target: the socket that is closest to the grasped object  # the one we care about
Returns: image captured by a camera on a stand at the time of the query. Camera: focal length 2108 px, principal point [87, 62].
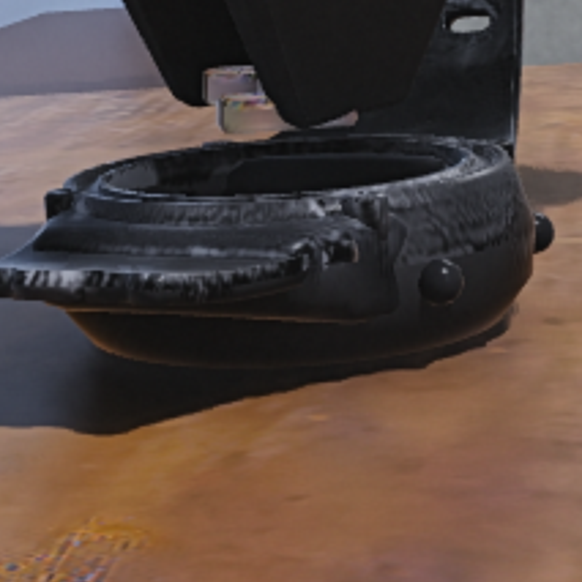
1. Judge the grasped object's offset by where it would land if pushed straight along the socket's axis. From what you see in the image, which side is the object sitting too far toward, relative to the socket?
The left
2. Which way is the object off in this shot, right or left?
It's off to the left.
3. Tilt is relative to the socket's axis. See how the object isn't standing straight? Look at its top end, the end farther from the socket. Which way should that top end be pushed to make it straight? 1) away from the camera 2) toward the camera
1
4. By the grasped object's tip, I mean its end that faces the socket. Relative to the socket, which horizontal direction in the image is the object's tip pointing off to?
Left
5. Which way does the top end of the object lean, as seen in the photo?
Right
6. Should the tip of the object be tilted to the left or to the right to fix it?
The tip should be tilted to the right.
